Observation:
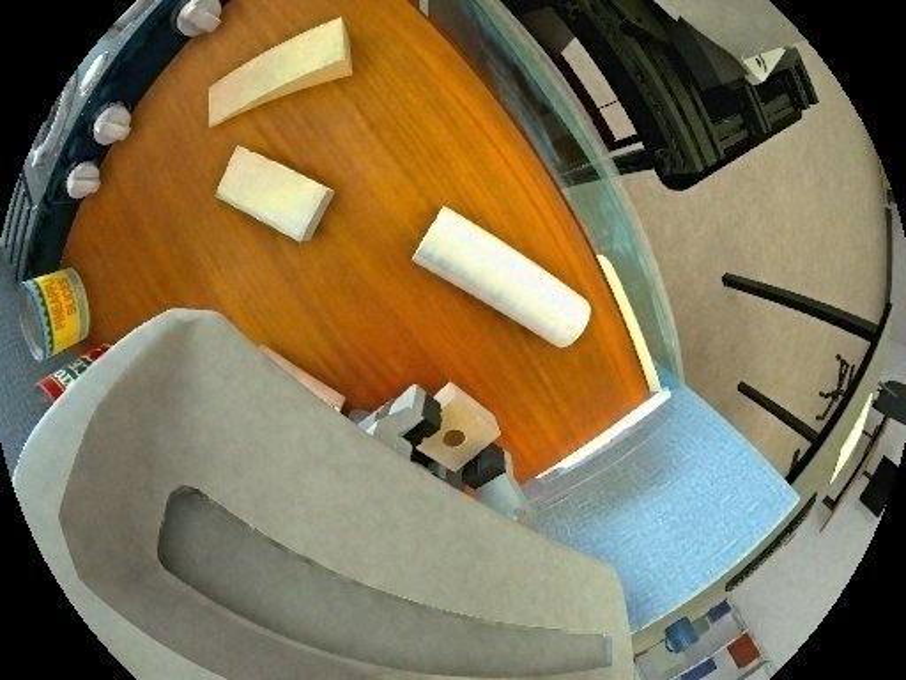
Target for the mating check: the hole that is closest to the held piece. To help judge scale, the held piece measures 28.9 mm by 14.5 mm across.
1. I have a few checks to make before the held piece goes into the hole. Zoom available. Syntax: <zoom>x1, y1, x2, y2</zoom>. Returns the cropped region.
<zoom>320, 360, 500, 540</zoom>
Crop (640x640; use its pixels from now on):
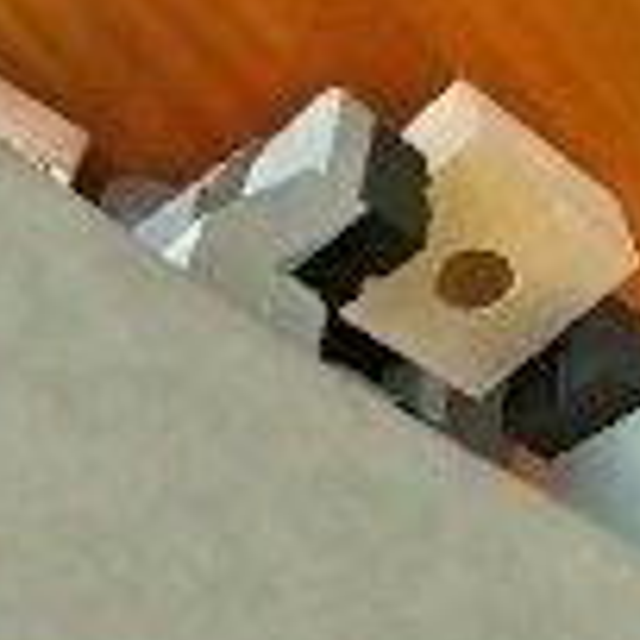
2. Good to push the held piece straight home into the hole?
No. Swing the held piece's back end 13.2° down in the image and 17.2° closer to the camera, pivoting on its leading end. Shift the held piece 0.0022 m farther from the camera. Then guide it straight in.
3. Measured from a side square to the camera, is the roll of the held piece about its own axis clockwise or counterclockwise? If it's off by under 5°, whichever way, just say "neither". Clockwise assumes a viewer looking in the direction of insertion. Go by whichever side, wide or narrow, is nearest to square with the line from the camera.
Counterclockwise
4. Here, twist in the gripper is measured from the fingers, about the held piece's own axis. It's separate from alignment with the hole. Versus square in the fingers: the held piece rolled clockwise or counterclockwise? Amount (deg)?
Counterclockwise, 1.3°
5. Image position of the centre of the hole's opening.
(370, 327)
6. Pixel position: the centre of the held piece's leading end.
(391, 314)
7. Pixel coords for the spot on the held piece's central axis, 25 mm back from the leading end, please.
(526, 193)
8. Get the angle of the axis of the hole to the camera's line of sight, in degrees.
43.1°
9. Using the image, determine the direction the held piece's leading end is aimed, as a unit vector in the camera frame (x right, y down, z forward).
[-0.68, 0.70, 0.20]
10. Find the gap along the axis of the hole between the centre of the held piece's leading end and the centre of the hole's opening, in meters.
0.0069 m
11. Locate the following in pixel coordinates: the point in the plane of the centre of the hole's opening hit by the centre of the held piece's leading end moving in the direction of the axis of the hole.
(359, 330)
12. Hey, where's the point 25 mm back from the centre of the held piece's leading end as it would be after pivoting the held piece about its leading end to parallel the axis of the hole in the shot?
(526, 246)
